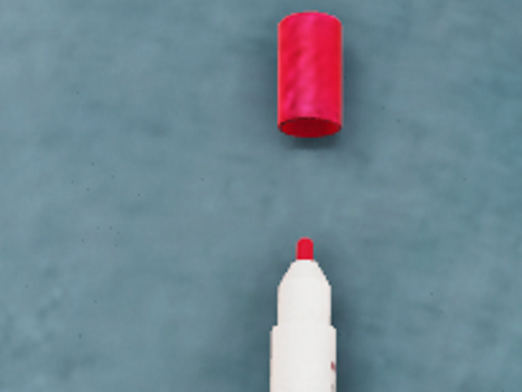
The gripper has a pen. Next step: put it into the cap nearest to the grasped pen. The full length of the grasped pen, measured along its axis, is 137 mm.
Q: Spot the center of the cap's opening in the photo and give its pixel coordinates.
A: (309, 128)
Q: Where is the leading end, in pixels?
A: (305, 239)
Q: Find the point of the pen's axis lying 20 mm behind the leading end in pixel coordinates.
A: (304, 314)
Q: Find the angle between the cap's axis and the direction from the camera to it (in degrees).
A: 70
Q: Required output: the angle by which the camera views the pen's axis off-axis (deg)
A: 63
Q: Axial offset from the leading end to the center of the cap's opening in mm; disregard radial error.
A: 30.1 mm
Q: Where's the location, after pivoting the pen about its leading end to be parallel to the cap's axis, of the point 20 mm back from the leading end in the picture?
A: (305, 319)
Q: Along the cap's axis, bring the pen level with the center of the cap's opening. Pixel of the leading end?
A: (305, 125)
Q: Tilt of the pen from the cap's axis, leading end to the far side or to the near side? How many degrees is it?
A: 16° to the far side
